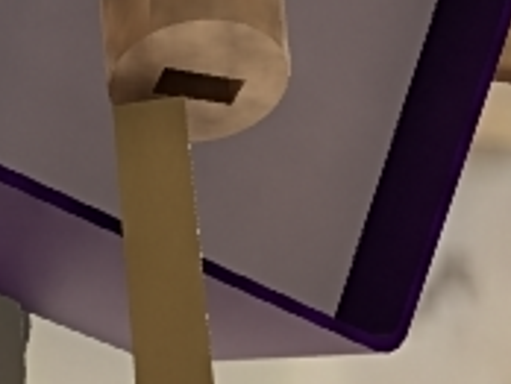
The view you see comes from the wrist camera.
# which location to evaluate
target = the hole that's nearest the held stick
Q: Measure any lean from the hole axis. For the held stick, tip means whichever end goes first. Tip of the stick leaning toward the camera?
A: No

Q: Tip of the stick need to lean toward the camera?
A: Yes

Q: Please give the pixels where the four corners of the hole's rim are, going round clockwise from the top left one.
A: [164, 67], [245, 80], [231, 105], [152, 92]

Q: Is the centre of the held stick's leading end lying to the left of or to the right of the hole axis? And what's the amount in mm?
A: 6.4 mm left

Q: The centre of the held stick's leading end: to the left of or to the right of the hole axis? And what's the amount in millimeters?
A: 6.4 mm left

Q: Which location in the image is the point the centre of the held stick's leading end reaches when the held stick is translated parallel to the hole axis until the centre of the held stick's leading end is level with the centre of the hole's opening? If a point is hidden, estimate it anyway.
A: [148, 92]

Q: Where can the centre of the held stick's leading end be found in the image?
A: [149, 110]

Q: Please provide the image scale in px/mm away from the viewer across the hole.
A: 5.3

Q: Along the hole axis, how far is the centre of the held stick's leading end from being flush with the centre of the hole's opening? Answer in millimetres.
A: 2.4 mm

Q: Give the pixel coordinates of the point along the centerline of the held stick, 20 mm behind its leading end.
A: [162, 249]

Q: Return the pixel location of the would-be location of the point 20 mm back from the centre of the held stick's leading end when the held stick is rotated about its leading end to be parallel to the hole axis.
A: [162, 263]

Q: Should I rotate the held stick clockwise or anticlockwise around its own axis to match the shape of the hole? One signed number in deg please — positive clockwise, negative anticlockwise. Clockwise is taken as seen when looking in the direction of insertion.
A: 24

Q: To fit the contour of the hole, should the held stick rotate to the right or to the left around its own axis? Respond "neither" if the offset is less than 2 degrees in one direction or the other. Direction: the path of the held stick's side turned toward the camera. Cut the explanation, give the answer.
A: Right

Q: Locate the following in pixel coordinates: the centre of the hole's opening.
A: [199, 86]
